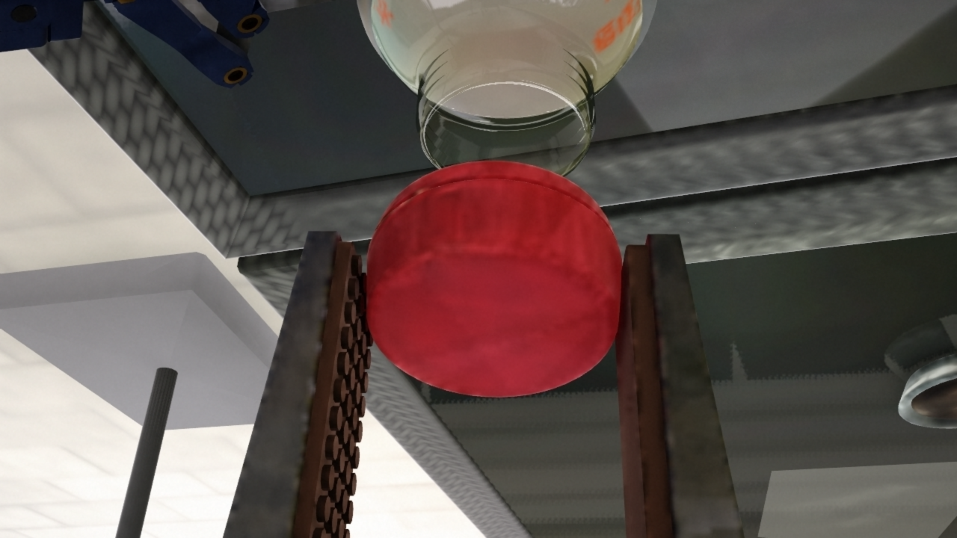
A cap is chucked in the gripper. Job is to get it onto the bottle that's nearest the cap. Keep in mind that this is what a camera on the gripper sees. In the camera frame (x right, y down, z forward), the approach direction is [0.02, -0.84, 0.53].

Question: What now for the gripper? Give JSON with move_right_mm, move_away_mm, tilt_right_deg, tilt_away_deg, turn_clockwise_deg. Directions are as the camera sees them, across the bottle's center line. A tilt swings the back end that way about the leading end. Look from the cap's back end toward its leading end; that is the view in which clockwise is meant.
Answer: {"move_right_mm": 1.6, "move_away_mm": -0.2, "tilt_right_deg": 1, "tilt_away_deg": 9, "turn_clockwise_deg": 0}

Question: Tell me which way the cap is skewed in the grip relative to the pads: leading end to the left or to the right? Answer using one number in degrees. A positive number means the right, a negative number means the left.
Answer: 0.0
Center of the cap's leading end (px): (495, 243)
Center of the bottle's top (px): (505, 140)
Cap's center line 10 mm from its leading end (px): (493, 291)
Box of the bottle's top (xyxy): [420, 79, 590, 191]
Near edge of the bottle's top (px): (506, 77)
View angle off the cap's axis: 46.8°
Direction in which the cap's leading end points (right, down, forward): [0.04, -0.75, 0.66]
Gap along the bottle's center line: 0.0215 m
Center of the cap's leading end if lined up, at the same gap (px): (505, 242)
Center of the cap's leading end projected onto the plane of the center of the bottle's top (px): (496, 141)
